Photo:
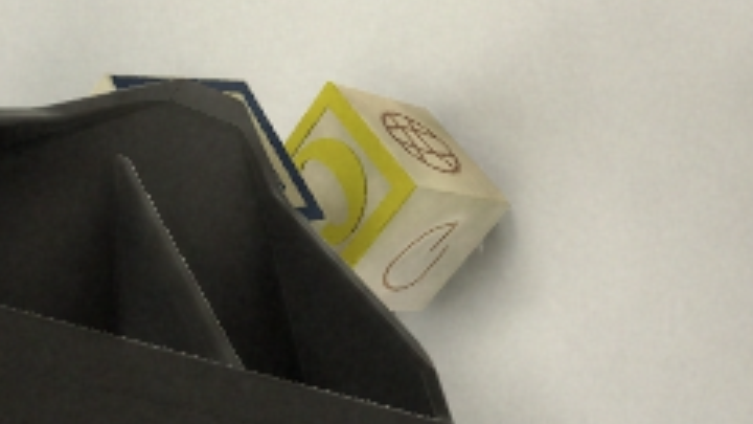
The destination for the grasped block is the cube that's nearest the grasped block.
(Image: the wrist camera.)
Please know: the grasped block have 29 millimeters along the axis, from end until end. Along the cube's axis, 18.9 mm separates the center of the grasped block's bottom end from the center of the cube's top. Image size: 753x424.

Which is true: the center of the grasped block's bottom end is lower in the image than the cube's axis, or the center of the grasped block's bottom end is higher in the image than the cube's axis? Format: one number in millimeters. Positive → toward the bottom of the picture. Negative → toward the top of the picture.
4
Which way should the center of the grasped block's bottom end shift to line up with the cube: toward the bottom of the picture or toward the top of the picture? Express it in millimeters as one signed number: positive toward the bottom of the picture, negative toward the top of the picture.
-4
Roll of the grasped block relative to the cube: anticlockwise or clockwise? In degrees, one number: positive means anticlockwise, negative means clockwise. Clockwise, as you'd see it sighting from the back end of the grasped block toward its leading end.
-11.6
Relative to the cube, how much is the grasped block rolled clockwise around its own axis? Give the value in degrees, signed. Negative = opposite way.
11.6
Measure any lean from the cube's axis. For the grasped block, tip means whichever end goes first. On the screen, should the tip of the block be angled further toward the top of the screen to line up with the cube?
No
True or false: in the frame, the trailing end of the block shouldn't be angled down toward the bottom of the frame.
True
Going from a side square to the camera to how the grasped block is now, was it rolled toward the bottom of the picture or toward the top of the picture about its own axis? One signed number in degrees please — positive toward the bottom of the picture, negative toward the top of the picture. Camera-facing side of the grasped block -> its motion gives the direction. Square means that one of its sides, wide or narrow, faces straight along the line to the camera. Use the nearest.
-31.8
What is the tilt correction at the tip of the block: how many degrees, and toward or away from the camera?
5.3° toward the camera
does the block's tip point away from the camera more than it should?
yes
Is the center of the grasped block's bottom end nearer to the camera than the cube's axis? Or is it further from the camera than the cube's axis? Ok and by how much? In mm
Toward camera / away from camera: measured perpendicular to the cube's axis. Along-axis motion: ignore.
1 mm further
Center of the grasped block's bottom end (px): [237, 199]
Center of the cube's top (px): [323, 191]
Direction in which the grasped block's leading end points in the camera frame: [0.68, -0.01, 0.73]
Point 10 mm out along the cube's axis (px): [283, 185]
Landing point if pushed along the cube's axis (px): [315, 210]
